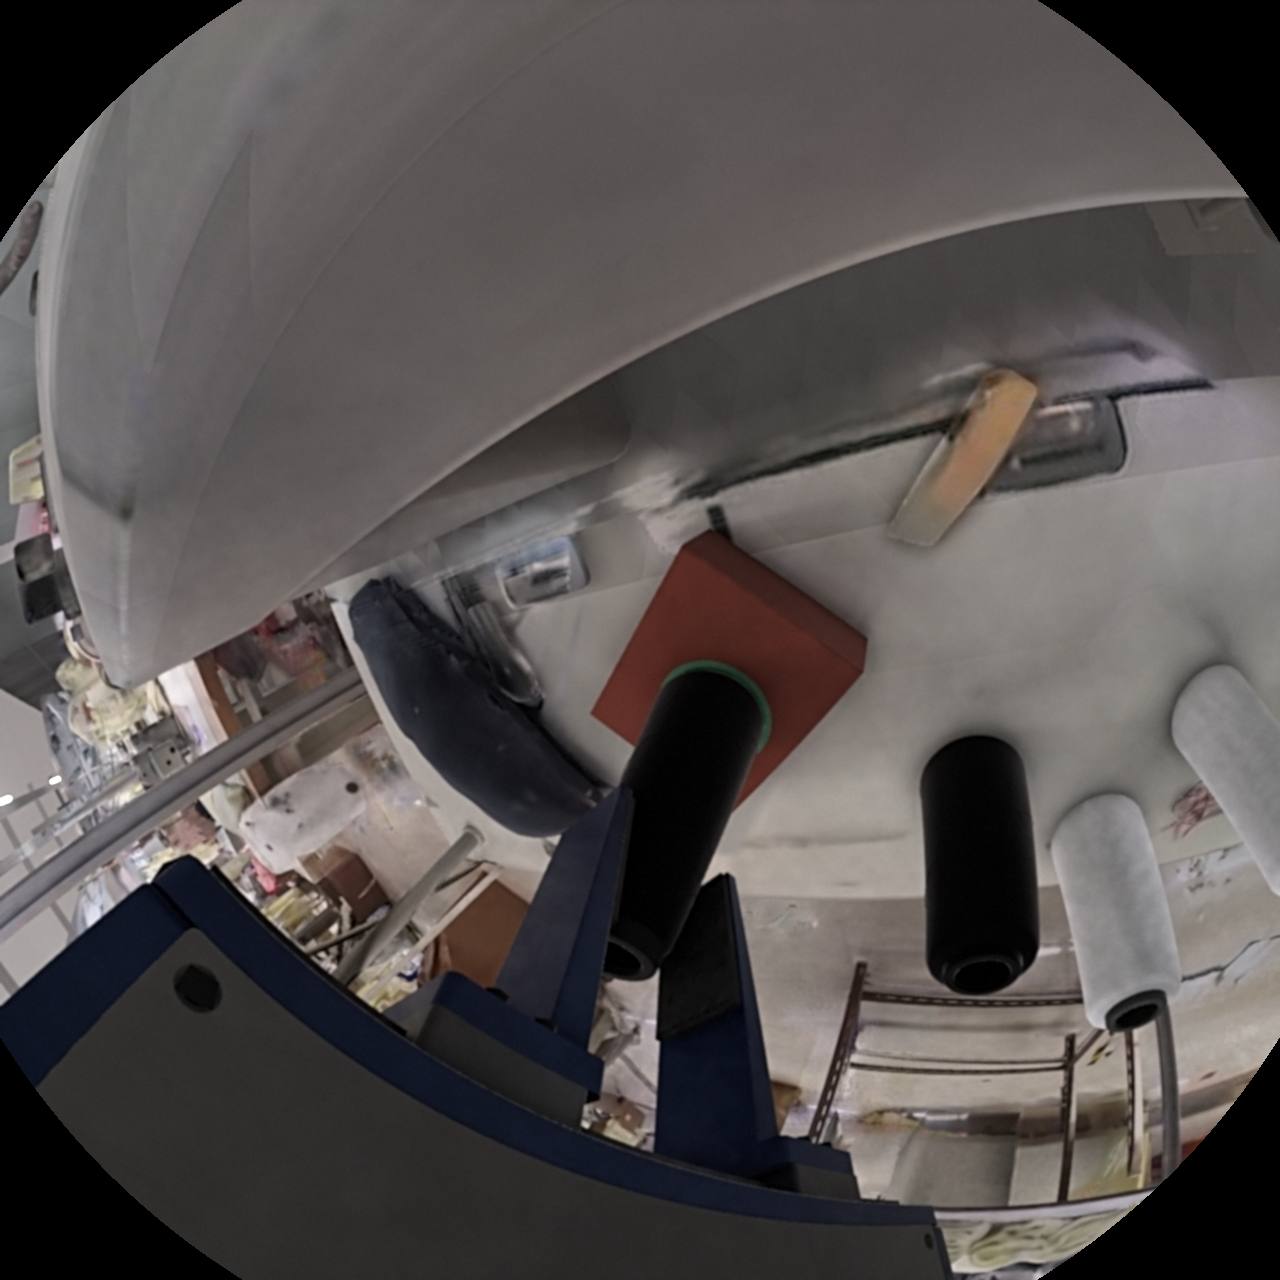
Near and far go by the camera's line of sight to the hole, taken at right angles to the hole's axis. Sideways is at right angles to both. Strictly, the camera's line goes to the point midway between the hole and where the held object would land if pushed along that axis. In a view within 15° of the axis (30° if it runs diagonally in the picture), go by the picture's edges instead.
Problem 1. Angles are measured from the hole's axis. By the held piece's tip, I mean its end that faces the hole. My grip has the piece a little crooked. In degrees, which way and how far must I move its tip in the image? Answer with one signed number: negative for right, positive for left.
-7°

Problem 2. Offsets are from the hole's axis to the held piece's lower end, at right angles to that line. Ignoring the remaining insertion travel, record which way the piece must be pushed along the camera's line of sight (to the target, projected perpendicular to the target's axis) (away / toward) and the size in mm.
Away, 7.7 mm
